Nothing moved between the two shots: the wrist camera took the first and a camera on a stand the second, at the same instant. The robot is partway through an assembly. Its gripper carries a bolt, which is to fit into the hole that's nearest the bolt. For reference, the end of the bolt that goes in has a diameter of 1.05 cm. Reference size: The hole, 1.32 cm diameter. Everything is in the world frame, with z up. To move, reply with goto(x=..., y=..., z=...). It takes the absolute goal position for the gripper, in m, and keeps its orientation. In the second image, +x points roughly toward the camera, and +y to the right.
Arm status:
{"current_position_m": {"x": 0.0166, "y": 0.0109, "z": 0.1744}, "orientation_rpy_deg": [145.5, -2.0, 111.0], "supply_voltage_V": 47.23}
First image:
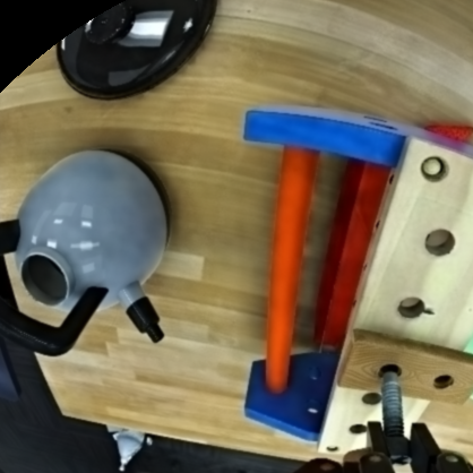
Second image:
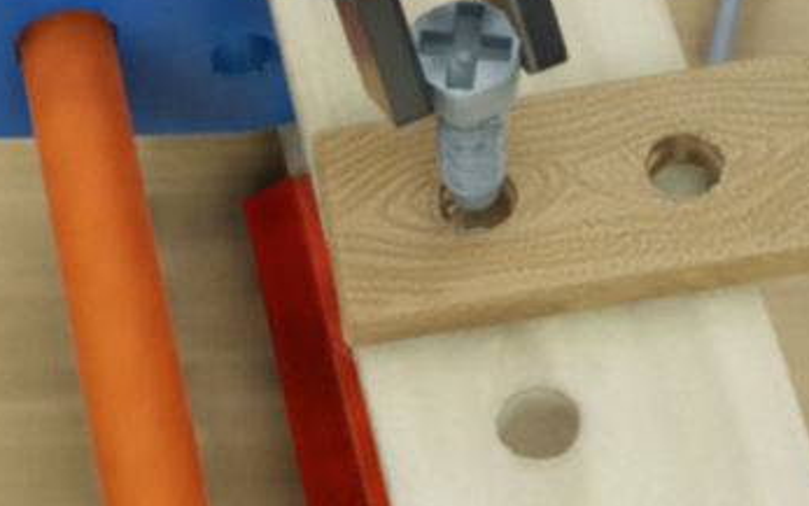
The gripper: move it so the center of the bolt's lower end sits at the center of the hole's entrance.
goto(x=0.0167, y=0.0111, z=0.1722)
